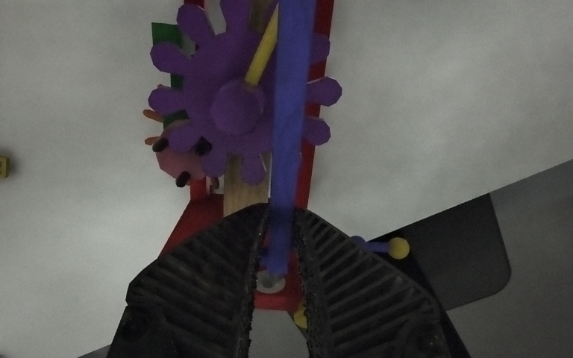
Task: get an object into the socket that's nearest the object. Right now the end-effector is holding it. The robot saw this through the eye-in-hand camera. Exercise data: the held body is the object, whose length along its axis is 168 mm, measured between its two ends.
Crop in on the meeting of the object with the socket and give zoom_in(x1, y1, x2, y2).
zoom_in(220, 220, 340, 340)
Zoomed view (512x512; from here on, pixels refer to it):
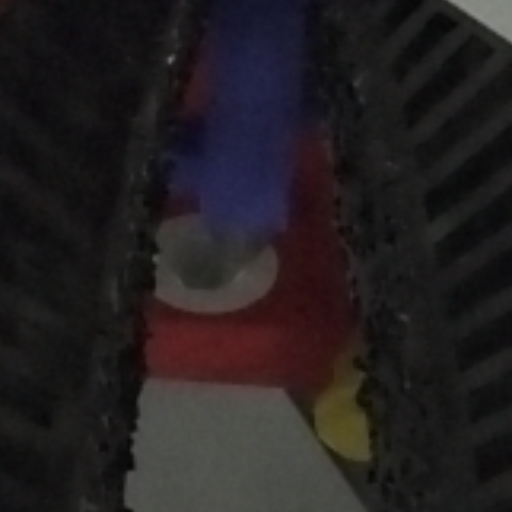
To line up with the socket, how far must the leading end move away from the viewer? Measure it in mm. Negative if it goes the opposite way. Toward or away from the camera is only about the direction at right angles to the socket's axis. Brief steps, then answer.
Leading end at (240, 246), socket at (206, 263)
Gap along the axis ≈ 9.4 mm
Pushed straight in, it lands at (233, 319)
Its miss has a component of 54.0 px toward the viewer
Scale that way ≈ 6.99 px/mm
Offset = 54.0 / 6.99 = 7.7 mm
=> 7.7
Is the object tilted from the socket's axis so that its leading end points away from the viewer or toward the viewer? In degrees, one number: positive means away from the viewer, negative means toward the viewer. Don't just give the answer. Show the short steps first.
If it were straight, the object would be seen about 49° from end-on
It's seen about 35° from end-on
Its rear end leans 49 - 35 = 14° toward the viewer, so its leading end points away from the viewer
=> 14
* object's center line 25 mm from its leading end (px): (253, 73)
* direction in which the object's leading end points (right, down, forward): [-0.06, 0.78, 0.62]
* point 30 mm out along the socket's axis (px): (227, 20)
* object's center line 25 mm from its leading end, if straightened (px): (261, 28)
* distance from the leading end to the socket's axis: 8.4 mm
